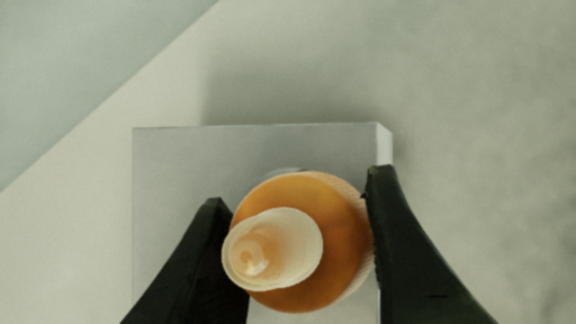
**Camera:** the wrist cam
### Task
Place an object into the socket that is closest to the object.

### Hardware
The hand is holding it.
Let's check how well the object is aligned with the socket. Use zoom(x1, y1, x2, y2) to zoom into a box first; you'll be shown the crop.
zoom(230, 4, 550, 324)
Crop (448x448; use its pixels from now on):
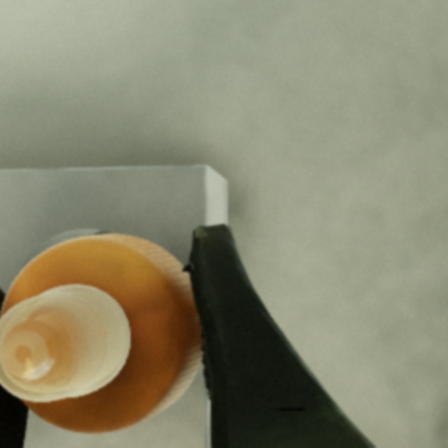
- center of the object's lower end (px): [113, 327]
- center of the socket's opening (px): [85, 308]
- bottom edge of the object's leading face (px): [111, 422]
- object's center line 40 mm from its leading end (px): [41, 336]
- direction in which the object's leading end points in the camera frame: [0.27, 0.10, 0.96]
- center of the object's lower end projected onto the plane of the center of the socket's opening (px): [142, 312]
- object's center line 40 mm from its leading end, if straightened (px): [44, 364]

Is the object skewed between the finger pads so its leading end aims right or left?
right

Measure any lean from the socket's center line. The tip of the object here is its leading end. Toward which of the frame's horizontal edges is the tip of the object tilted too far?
Toward the bottom edge

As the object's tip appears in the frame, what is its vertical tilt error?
Tip tilted down
